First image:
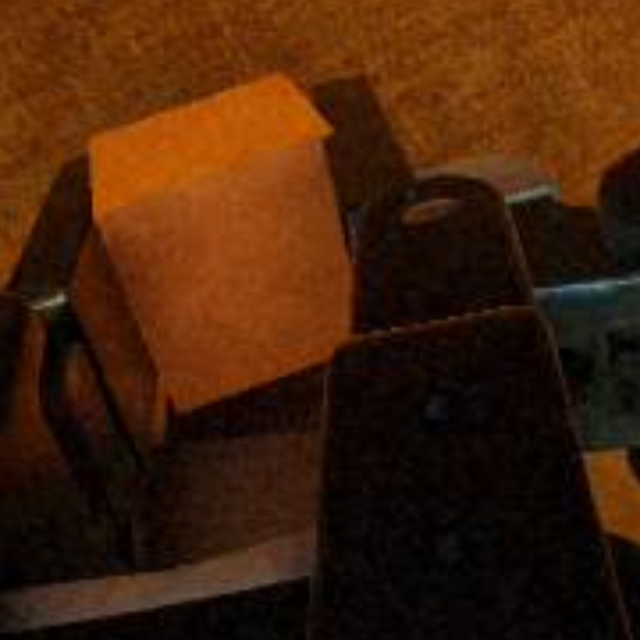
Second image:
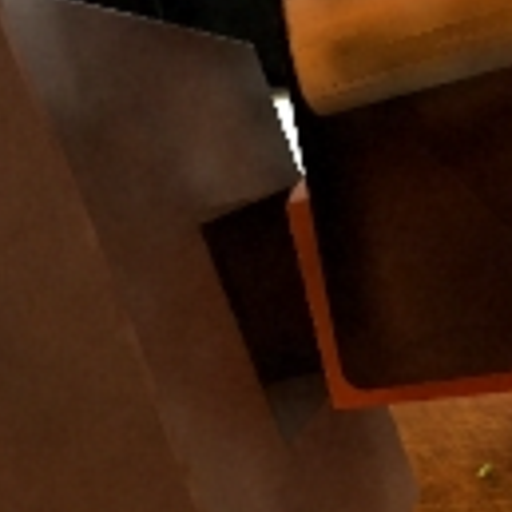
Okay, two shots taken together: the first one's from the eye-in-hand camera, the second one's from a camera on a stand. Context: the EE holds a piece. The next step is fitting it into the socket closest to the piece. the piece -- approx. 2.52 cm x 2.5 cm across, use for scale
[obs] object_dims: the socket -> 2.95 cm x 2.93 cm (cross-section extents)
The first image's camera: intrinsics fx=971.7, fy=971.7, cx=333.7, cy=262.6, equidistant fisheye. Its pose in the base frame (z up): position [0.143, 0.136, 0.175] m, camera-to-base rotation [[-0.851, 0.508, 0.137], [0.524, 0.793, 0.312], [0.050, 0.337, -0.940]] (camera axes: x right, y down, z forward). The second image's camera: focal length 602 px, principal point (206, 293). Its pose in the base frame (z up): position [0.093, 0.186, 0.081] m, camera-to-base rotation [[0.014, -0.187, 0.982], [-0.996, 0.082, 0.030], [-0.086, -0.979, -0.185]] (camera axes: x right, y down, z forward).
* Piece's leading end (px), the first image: (263, 323)
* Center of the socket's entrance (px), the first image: (263, 349)
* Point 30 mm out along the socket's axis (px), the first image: (244, 141)
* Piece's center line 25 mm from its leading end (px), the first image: (198, 135)
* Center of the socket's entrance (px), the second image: (287, 299)
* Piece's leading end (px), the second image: (320, 274)
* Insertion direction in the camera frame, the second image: [-0.80, 0.28, 0.54]
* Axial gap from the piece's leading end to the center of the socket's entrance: 5.8 mm
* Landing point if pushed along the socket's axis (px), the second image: (281, 287)
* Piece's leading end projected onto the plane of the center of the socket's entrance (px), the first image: (266, 358)

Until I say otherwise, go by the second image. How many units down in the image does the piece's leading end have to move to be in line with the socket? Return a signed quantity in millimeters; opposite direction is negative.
1.8

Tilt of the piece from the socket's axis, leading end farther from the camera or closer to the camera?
Closer

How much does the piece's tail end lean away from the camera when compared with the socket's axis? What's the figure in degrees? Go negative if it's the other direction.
13

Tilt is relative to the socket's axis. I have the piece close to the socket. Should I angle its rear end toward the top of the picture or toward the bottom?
Top

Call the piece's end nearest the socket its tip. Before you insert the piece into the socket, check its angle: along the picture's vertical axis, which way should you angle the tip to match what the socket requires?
Down

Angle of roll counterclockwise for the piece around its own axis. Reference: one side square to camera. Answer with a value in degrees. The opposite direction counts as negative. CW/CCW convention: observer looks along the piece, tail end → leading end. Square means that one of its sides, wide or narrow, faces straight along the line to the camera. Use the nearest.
18

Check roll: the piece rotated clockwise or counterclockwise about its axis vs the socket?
Counterclockwise

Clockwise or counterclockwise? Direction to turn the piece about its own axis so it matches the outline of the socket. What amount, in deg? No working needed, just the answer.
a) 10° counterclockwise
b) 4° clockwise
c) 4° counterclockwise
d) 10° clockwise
d

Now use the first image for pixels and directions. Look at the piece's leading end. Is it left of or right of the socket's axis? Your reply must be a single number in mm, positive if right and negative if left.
0.3
